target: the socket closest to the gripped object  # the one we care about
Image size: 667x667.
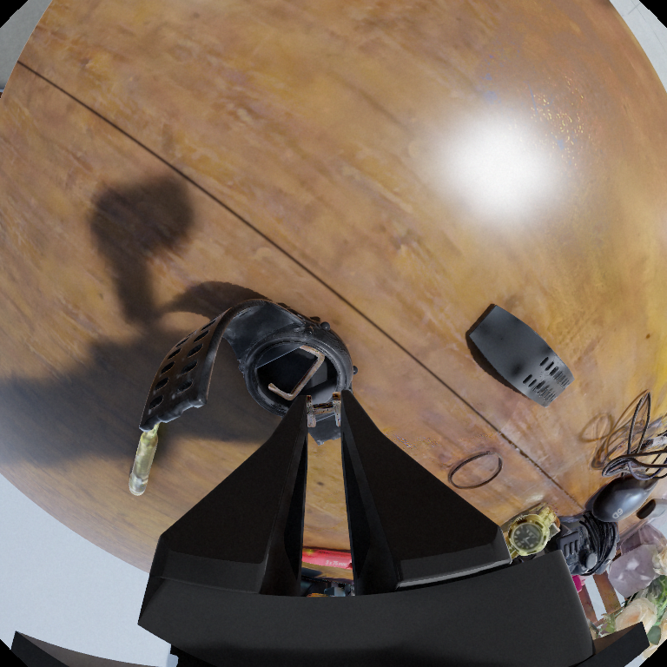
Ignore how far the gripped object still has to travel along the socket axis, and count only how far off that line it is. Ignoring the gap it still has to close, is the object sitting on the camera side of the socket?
Yes
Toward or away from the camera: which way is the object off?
Toward the camera
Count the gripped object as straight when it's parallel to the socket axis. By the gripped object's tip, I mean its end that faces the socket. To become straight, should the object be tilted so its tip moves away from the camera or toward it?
It should be tilted so its tip moves toward the camera.
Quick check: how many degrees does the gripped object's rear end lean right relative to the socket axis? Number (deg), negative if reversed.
+0.9
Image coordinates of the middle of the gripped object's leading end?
(324,408)
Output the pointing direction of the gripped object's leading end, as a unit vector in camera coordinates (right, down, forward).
[-0.03, -0.35, 0.94]
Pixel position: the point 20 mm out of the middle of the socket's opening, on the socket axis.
(289,413)
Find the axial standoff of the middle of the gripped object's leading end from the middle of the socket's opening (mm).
17.1
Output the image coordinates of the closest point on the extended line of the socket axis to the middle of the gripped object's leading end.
(290,407)
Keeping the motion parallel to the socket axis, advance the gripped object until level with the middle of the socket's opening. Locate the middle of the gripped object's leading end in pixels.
(325,381)
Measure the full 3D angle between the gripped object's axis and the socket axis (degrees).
7.6
